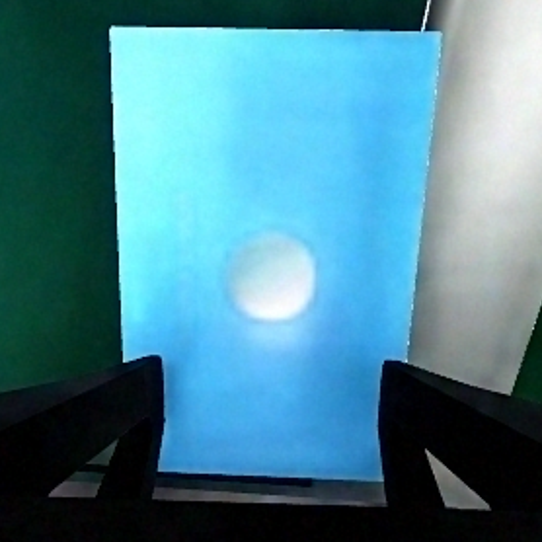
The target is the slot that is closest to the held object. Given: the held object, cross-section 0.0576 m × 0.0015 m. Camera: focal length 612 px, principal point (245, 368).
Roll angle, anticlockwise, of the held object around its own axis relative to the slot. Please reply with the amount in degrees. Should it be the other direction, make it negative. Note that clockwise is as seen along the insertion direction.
4

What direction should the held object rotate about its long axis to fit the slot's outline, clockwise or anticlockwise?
Clockwise

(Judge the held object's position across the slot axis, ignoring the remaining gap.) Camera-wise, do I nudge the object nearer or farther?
farther

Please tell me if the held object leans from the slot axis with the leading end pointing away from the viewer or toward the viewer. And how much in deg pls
Toward, 1°

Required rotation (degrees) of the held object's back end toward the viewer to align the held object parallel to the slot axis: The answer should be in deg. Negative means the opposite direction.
1

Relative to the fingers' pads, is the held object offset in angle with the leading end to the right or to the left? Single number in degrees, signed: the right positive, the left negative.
-1

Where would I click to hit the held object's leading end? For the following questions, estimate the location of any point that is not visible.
(259, 475)

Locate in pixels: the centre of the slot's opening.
(179, 474)

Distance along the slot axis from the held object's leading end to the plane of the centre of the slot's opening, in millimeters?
2.2 mm

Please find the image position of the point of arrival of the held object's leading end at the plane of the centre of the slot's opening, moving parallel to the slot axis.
(259, 484)
